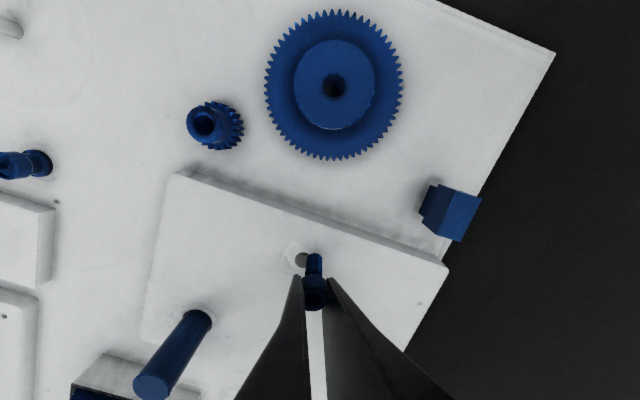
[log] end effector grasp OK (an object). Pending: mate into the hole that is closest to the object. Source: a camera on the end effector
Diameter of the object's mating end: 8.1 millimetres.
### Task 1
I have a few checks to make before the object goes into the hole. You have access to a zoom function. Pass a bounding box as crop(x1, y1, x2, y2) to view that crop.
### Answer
crop(270, 210, 370, 310)
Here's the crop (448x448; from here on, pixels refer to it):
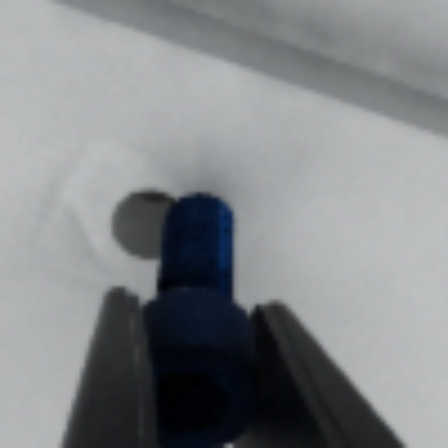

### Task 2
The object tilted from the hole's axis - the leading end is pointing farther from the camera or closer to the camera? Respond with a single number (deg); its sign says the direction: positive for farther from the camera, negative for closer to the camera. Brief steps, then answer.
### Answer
If it were straight, the object would be seen about 29° from end-on
It's seen about 34° from end-on
Its rear end leans 34 - 29 = 5° farther from the camera, so its leading end points closer to the camera
Final answer: -5

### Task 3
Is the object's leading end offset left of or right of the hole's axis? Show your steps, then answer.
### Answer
Leading end at (199, 220), hole at (149, 225)
Gap along the axis ≈ 1.7 mm
Pushed straight in, it lands at (200, 213)
Its miss has a component of 49.0 px right
Scale that way ≈ 8.55 px/mm
Offset = 49.0 / 8.55 = 5.7 mm
Final answer: Right

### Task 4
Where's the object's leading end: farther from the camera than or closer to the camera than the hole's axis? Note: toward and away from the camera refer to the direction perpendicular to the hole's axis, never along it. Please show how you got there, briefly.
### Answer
Leading end at (199, 220), hole at (149, 225)
Gap along the axis ≈ 1.7 mm
Pushed straight in, it lands at (200, 213)
Its miss has a component of 18.4 px closer to the camera
Scale that way ≈ 7.7 px/mm
Offset = 18.4 / 7.7 = 2.4 mm
Final answer: Closer

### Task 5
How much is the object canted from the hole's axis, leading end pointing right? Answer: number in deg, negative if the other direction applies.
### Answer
-1
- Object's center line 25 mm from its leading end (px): (190, 375)
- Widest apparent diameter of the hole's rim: 76 px
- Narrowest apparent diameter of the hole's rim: 68 px
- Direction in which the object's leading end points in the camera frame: [0.01, -0.33, 0.94]
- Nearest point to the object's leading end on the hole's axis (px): (147, 232)
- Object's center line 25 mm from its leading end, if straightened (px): (188, 357)
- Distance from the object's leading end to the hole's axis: 6.2 mm
